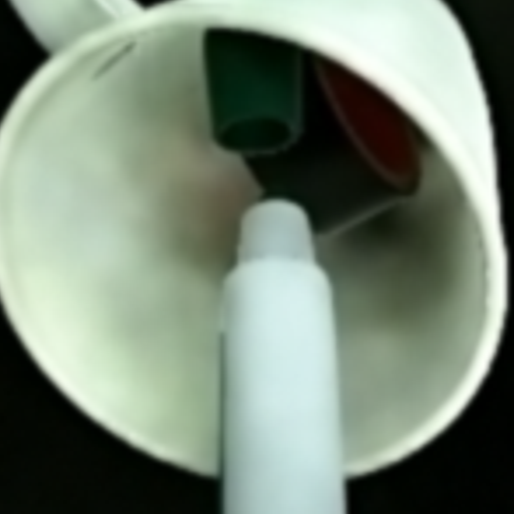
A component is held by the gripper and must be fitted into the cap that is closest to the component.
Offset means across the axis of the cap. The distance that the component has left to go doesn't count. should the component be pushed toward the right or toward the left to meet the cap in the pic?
toward the left
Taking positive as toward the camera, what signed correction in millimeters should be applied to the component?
-4 mm
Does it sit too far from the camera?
No.
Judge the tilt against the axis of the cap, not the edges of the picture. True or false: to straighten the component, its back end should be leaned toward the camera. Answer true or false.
false
